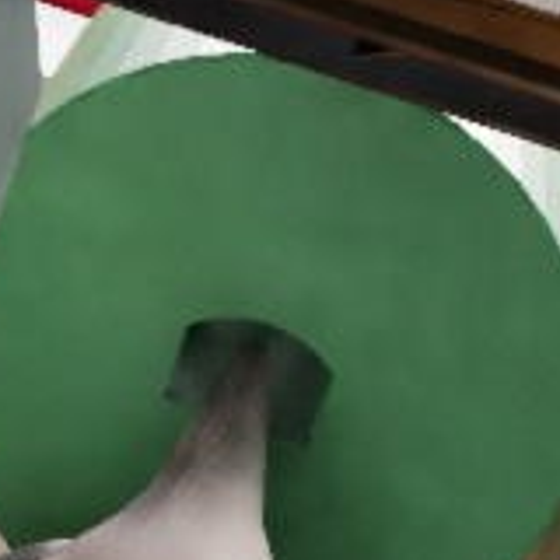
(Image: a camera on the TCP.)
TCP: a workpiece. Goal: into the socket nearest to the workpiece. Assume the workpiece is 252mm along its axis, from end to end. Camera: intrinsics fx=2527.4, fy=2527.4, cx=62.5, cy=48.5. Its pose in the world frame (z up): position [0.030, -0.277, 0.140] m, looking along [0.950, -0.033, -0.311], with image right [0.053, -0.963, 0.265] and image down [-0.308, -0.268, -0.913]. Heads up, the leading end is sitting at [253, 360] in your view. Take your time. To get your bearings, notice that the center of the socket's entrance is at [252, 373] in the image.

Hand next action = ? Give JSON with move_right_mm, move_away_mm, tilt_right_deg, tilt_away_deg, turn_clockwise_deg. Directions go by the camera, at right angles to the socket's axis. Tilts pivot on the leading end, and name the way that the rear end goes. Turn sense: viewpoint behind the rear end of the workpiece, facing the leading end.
{"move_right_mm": 0.2, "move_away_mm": 1.6, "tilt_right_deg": 0, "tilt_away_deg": 0, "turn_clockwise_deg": 0}

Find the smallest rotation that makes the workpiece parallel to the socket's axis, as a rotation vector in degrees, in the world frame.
[0, 0, 0]

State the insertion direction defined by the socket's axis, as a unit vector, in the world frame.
[0.99, -0.13, 0.00]

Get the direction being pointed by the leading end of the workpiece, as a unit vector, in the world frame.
[0.99, -0.14, 0.00]
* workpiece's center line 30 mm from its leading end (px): [207, 508]
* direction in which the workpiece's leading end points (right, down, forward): [0.19, -0.27, 0.95]
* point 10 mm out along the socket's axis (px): [239, 419]
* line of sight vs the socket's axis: 24 degrees
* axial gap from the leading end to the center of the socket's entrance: 1.0 mm
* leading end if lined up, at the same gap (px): [251, 377]
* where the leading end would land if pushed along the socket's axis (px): [254, 356]
